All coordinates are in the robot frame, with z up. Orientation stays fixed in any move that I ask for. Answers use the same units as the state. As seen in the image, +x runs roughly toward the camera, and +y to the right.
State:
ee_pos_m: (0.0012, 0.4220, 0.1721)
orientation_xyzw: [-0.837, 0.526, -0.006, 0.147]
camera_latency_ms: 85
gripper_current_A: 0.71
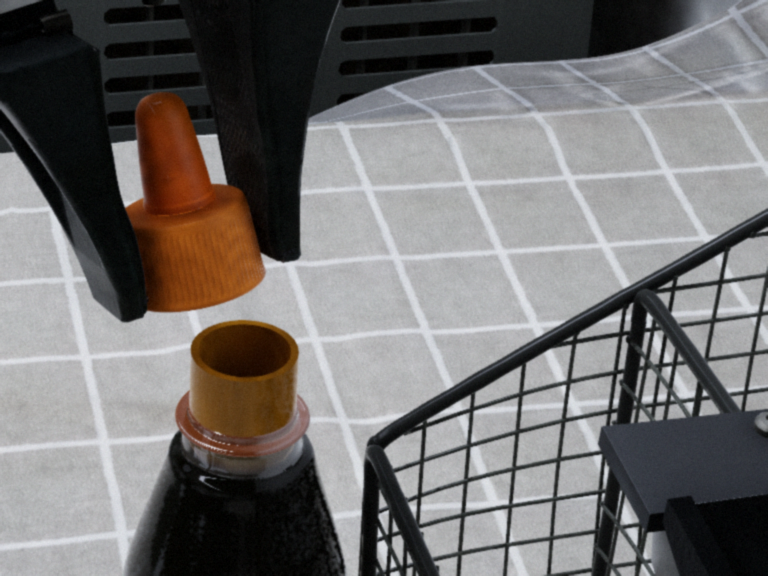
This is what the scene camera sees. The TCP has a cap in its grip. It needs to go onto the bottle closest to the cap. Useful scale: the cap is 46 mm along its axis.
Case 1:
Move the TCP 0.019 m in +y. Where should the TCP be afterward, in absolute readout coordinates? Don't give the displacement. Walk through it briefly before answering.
Now at (0.0012, 0.4220, 0.1721)
Move by (0.0000, 0.0190, 0.0000)
x: 0.0012 + 0.0000 = 0.0012
y: 0.4220 + 0.0190 = 0.4410
z: 0.1721 + 0.0000 = 0.1721
Answer: (0.0012, 0.4410, 0.1721)
